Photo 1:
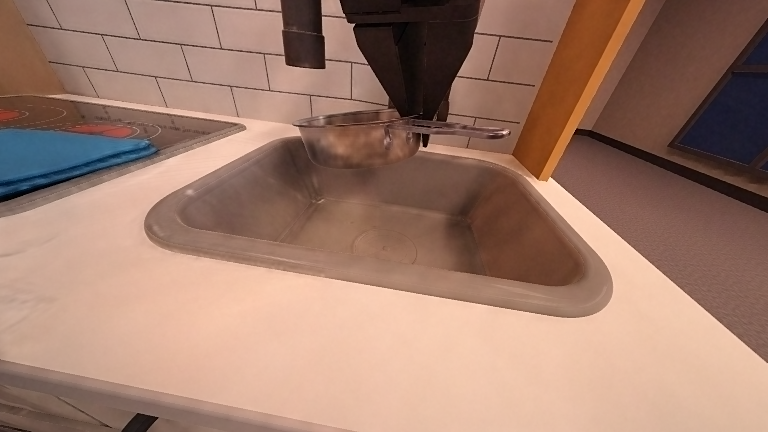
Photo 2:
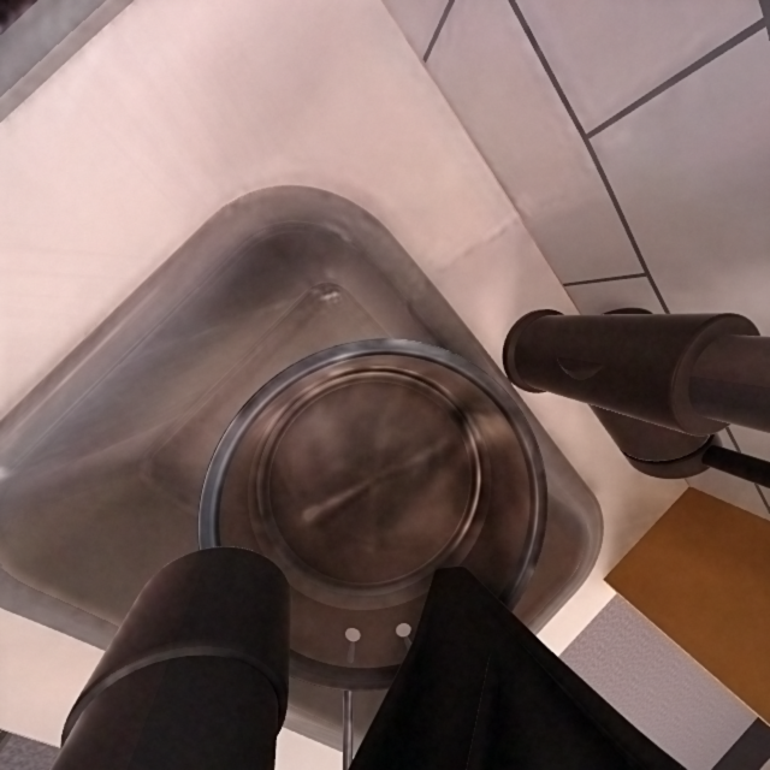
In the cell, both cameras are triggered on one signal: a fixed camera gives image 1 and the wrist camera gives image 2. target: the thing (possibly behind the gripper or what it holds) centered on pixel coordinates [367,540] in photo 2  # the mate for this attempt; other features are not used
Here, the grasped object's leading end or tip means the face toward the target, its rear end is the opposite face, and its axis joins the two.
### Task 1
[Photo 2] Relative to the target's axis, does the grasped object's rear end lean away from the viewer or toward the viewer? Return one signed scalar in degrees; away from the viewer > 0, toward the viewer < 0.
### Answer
-11

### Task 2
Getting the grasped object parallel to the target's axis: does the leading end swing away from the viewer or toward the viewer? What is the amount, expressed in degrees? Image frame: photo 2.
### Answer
11 degrees toward

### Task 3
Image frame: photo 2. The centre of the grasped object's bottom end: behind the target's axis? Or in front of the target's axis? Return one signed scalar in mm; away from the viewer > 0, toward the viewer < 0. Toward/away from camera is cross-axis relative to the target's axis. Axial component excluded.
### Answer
-30.6

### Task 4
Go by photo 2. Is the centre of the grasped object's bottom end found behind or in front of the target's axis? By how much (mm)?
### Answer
30.6 mm in front
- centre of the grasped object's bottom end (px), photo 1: [365, 154]
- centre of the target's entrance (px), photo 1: [388, 181]
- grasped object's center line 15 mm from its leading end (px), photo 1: [363, 135]
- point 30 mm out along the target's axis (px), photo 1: [392, 141]
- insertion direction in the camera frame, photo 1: [-0.10, 0.83, 0.56]
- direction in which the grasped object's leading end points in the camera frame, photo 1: [0.08, 0.88, 0.47]
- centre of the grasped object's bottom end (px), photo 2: [374, 482]
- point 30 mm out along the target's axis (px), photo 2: [384, 600]
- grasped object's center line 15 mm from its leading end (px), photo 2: [381, 497]
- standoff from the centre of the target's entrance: 9.9 mm
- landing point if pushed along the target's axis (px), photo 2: [369, 470]
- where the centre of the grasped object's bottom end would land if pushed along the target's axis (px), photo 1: [364, 166]
